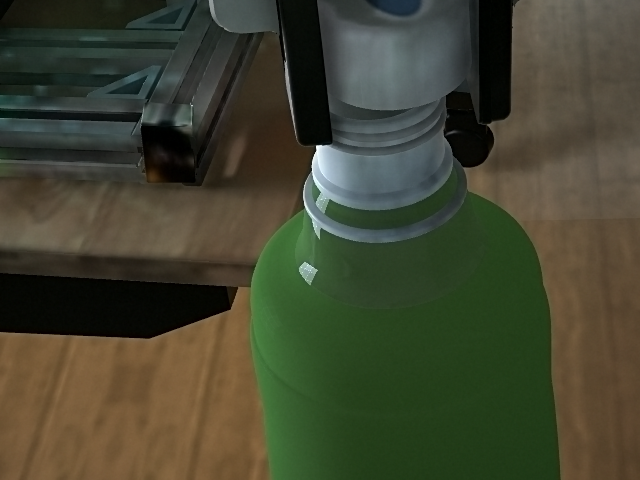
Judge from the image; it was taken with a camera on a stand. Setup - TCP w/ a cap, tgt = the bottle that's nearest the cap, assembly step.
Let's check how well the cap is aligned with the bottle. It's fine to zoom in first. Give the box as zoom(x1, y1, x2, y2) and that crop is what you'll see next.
zoom(250, 0, 530, 280)
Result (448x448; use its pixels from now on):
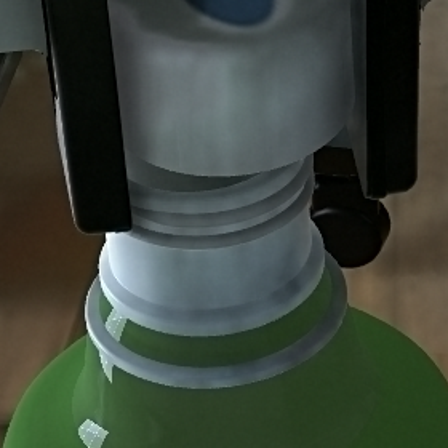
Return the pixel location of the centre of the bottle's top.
[198, 138]
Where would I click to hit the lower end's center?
[230, 101]
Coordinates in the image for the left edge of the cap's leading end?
[106, 113]
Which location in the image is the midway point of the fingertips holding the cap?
[235, 167]
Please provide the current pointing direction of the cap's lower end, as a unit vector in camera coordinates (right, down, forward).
[0.10, 0.74, 0.67]
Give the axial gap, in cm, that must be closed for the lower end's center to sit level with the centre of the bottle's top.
0.57 cm
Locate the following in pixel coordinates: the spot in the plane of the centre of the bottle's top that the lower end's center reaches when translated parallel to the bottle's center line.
[233, 141]
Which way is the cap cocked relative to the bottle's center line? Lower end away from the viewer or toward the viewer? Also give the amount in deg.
Away, 3 degrees
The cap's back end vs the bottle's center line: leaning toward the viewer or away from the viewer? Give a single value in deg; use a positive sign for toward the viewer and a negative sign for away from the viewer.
+3
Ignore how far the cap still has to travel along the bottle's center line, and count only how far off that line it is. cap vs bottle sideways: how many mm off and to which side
4.3 mm, right
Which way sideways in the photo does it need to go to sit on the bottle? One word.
left
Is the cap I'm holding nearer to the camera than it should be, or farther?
It's nearer than it should be.
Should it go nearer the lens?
No
